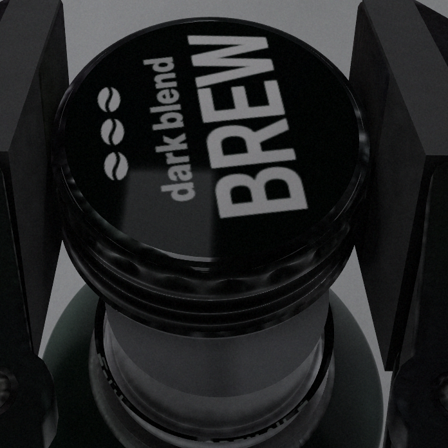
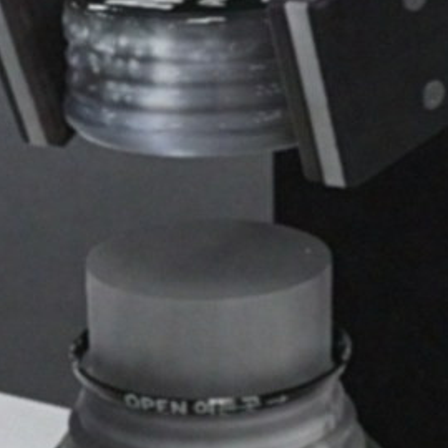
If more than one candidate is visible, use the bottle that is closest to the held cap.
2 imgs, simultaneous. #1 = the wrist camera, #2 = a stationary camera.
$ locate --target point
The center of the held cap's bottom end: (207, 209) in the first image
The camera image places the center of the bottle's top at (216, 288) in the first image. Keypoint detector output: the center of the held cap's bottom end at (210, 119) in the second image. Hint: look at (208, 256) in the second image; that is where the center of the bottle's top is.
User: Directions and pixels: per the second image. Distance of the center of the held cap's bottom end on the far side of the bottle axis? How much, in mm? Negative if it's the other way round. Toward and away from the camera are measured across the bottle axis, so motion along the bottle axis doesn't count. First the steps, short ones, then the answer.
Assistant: The second image: leading end at (210, 119), bottle at (208, 256)
The first image: leading end at (207, 209), bottle at (216, 288)
Let g be the gap along the axis, d the offset away from the second image's camera, and s the offset to the right in the second image
s ≈ 0.6 mm
In the second image it looks 18.2 mm out along the axis: 0.94 g + 0.33 d = 18.2
In the first image it looks 10.3 mm out along the axis: 0.44 g - 0.75 d - 0.49 s = 10.3
Solving: g = 20.2 mm, d = -2.3 mm
Answer: -2.3
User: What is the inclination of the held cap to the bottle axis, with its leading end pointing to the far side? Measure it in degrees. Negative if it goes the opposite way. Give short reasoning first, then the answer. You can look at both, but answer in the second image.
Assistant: If it were straight, the held cap would be seen about 75° from end-on
It's seen about 75° from end-on
Its top leans 75 - 75 = 0°
Answer: 0
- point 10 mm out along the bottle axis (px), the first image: (218, 256)
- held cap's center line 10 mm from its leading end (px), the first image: (209, 166)
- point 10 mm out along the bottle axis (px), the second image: (207, 186)
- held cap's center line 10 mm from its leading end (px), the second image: (208, 46)
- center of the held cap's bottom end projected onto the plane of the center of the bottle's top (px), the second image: (213, 262)
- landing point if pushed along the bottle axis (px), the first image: (205, 278)
